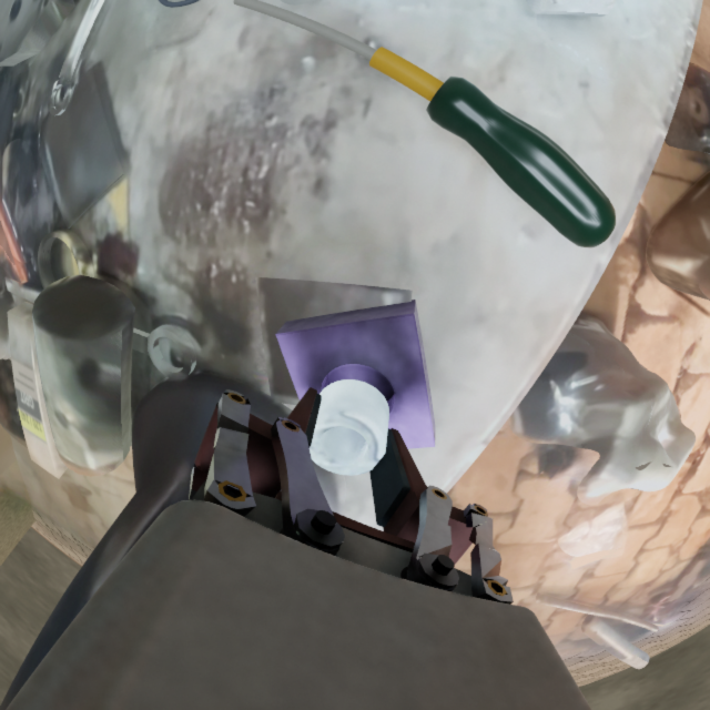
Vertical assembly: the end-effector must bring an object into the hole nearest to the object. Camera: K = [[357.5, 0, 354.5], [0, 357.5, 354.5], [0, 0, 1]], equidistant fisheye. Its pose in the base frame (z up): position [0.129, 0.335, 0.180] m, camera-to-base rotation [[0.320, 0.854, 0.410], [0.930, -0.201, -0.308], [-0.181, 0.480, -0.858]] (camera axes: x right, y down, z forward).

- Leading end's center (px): x=352, y=411
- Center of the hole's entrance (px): x=357, y=396
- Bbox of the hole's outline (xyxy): [321, 363, 394, 425]
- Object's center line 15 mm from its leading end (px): x=347, y=429
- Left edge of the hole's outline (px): x=321, y=385
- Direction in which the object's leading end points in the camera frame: [0.14, -0.45, 0.88]
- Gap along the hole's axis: 13 mm
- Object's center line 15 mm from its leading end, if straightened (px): x=346, y=430
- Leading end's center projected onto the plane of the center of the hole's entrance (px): x=356, y=397
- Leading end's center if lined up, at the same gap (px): x=353, y=410
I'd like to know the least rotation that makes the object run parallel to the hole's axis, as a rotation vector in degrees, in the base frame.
[3, 1, 0]
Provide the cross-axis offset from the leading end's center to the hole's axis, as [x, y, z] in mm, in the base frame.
[-0.4, 0.5, 0.0]
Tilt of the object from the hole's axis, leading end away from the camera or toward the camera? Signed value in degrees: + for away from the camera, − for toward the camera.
+3
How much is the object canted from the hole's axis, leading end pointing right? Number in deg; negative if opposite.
-2
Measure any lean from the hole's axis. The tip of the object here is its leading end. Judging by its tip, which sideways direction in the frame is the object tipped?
Left
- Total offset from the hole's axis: 1 mm
